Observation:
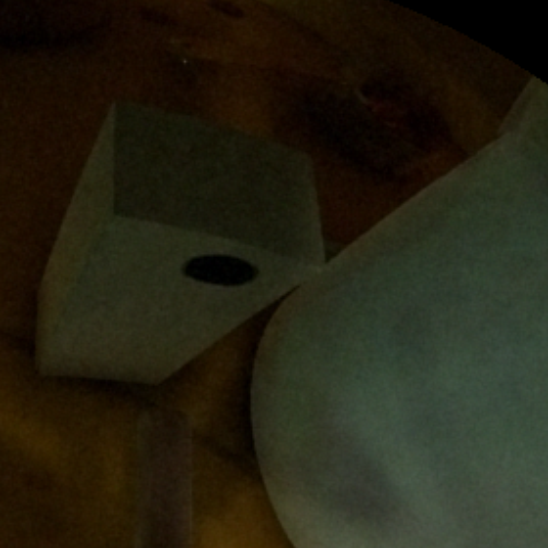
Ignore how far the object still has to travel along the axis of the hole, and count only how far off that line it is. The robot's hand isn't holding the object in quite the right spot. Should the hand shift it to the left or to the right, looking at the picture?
It should shift it to the right.
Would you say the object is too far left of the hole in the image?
Yes
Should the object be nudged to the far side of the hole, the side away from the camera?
No
